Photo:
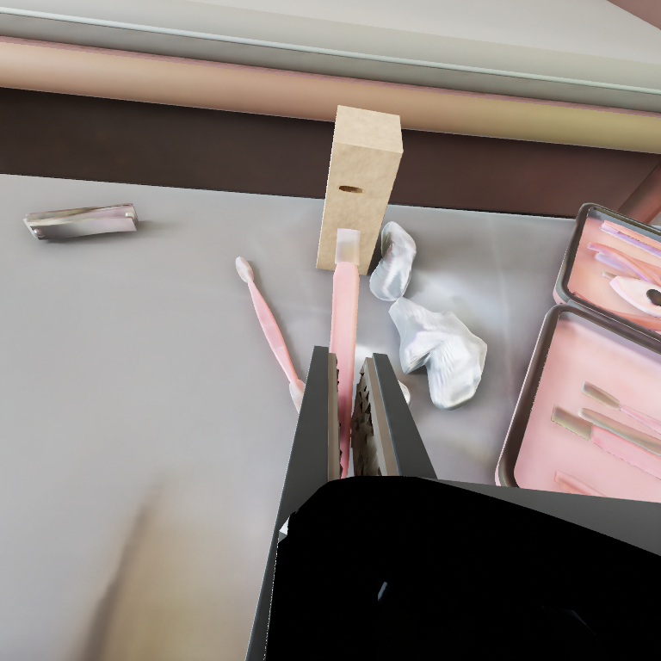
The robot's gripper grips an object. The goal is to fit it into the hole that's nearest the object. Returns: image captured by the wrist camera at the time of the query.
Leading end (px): (348, 230)
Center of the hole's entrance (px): (351, 189)
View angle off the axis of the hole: 32 degrees
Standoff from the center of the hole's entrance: 22 mm
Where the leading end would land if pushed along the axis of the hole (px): (350, 196)
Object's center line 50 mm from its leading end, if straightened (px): (342, 341)
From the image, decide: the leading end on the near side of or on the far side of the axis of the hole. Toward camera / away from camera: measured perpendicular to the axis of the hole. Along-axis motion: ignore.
Far side
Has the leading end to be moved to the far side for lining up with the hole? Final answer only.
No
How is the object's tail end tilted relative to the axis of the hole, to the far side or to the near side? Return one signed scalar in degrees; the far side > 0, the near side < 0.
15
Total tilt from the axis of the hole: 15 degrees
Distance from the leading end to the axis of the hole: 3 mm
